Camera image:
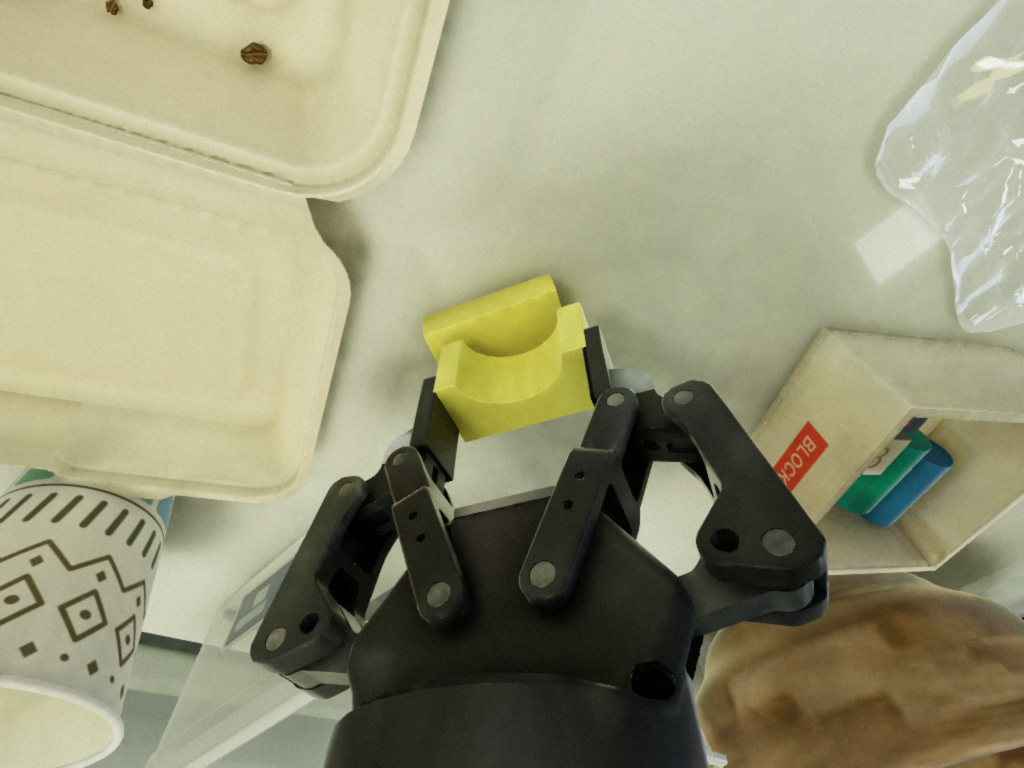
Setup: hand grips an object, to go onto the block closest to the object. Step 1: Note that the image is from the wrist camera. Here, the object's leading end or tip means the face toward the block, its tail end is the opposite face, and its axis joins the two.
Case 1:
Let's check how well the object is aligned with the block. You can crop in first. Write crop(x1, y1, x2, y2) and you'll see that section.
crop(350, 180, 690, 520)
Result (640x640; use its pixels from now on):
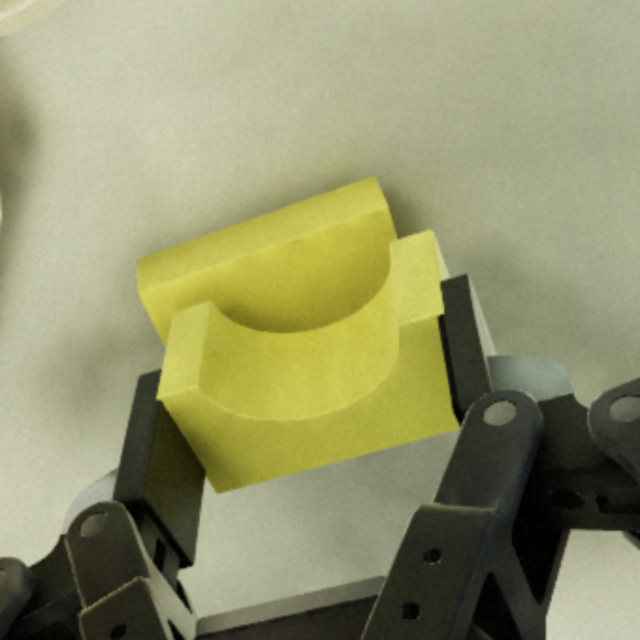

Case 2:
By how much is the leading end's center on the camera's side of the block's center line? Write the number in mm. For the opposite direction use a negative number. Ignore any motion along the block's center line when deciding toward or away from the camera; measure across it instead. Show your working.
Leading end at [322, 322], block at [281, 299]
Gap along the axis ≈ 13.4 mm
Pushed straight on, it lands at [312, 288]
Its miss has a component of 2.7 px nearer to the camera
Scale that way ≈ 3.54 px/mm
Offset = 2.7 / 3.54 = 0.8 mm
Answer: 0.8

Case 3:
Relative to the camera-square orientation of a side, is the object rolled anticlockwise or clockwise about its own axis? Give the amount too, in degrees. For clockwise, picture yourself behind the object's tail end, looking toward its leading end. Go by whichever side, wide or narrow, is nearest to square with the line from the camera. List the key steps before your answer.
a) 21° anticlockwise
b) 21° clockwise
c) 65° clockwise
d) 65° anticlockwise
Across its leading end, its midline runs from [200, 360] to [452, 282]
Square to the camera, that would run from [188, 322] to [457, 323]
So it's rolled about 21° anticlockwise
Answer: a

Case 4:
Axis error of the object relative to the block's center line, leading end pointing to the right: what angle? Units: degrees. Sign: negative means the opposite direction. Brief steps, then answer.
Leading end at [322, 322]
20 mm back along its center line: [321, 380]
If it were straight, that would be at [338, 379]
The difference has a component of 16.5 px to the left
At about 4.88 px/mm, that's 16.5 / 4.88 = 3.4 mm
Its tail end leans asin(3.4 / 20) = 10° that way, so its leading end points to the right
Answer: 10

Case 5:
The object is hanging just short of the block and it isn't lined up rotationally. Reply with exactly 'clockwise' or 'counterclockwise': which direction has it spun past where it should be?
counterclockwise

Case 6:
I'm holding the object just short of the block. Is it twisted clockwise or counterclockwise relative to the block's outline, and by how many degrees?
Counterclockwise, 5 degrees.
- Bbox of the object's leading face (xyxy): [172, 227, 470, 405]
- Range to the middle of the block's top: 23.2 cm
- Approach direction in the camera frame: [-0.16, -0.63, 0.76]
